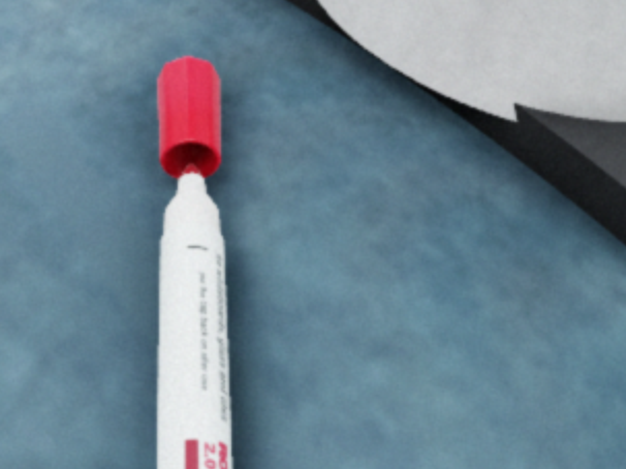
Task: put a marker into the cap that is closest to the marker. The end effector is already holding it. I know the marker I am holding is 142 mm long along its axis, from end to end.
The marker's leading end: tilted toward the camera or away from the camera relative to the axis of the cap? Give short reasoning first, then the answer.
If it were straight, the marker would be seen about 47° from end-on
It's seen about 43° from end-on
Its rear end leans 47 - 43 = 4° toward the camera, so its leading end points away from the camera
So: away
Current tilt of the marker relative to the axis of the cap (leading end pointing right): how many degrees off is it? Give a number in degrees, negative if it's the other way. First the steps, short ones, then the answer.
Leading end at (191, 166)
50 mm back along its center line: (193, 325)
If it were straight, that would be at (195, 334)
The difference has a component of 2.3 px left
At about 4.64 px/mm, that's 2.3 / 4.64 = 0.5 mm
Its rear end leans asin(0.5 / 50) = 1° that way, so its leading end points right
So: 1
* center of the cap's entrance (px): (190, 161)
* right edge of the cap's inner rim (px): (217, 160)
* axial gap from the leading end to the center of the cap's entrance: 1.8 mm
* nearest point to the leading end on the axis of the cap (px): (190, 166)
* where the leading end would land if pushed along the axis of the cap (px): (191, 161)
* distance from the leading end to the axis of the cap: 0.1 mm
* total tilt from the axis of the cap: 4°
